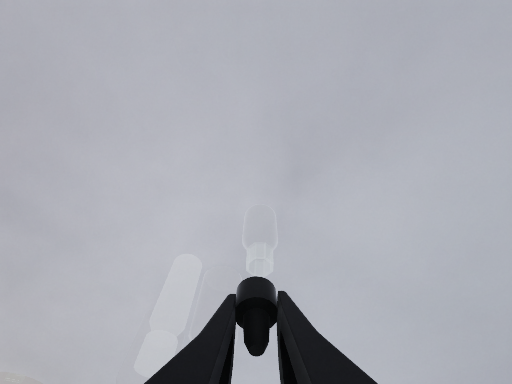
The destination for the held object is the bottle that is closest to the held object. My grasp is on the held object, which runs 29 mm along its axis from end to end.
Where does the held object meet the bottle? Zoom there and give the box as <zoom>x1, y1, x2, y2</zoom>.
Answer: <zoom>140, 184, 340, 384</zoom>
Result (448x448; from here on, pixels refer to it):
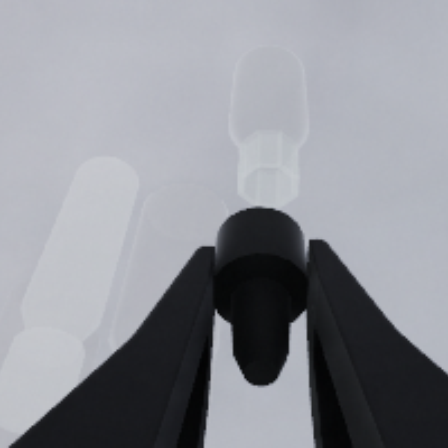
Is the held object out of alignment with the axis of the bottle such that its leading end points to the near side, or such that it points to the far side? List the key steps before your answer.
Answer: Leading end at (260, 243)
20 mm back along its center line: (259, 325)
If it were straight, that would be at (257, 338)
The difference has a component of 12.1 px to the near side
At about 3.54 px/mm, that's 12.1 / 3.54 = 3.4 mm
Its back end leans asin(3.4 / 20) = 10° that way, so its leading end points to the far side
Answer: Far side
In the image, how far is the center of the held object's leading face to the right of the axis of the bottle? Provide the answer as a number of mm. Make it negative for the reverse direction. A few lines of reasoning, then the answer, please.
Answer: Leading end at (260, 243), bottle at (267, 186)
Gap along the axis ≈ 10.1 mm
Pushed straight on, it lands at (261, 205)
Its miss has a component of 6.4 px left
Scale that way ≈ 4.58 px/mm
Offset = 6.4 / 4.58 = 1.4 mm
Answer: -1.4
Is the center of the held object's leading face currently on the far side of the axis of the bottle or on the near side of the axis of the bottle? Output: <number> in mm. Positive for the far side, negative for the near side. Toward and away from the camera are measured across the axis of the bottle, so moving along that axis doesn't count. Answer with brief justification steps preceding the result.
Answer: Leading end at (260, 243), bottle at (267, 186)
Gap along the axis ≈ 10.1 mm
Pushed straight on, it lands at (261, 205)
Its miss has a component of 19.7 px to the far side
Scale that way ≈ 3.33 px/mm
Offset = 19.7 / 3.33 = 5.9 mm
Answer: 5.9
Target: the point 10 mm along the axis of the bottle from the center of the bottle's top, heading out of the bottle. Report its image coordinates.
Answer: (267, 223)
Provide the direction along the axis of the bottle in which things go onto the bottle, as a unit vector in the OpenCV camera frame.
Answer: [0.02, -0.48, 0.88]
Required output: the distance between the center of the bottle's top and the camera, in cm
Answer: 12.8 cm
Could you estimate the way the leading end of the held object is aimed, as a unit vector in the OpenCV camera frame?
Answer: [0.01, -0.32, 0.95]
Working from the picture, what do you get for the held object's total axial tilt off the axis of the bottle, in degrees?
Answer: 10
